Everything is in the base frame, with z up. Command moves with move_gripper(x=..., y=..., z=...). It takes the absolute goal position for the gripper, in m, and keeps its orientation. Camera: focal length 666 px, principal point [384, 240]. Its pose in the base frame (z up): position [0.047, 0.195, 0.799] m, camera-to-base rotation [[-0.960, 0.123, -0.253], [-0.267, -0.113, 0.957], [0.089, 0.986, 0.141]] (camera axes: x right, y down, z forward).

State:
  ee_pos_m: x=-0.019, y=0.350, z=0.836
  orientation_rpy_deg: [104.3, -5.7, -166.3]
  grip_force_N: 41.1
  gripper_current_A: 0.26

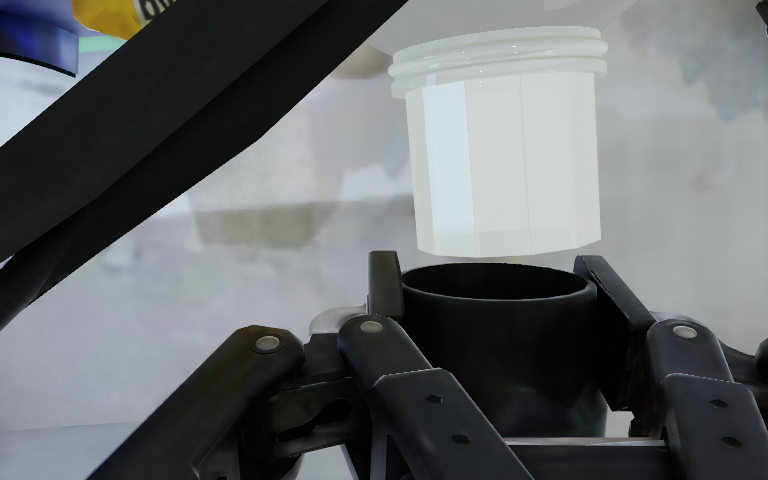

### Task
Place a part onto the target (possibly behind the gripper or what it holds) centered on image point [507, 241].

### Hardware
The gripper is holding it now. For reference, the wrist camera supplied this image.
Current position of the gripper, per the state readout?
x=-0.019, y=0.350, z=0.836

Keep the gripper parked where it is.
move_gripper(x=-0.019, y=0.350, z=0.836)

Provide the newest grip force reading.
41.1 N
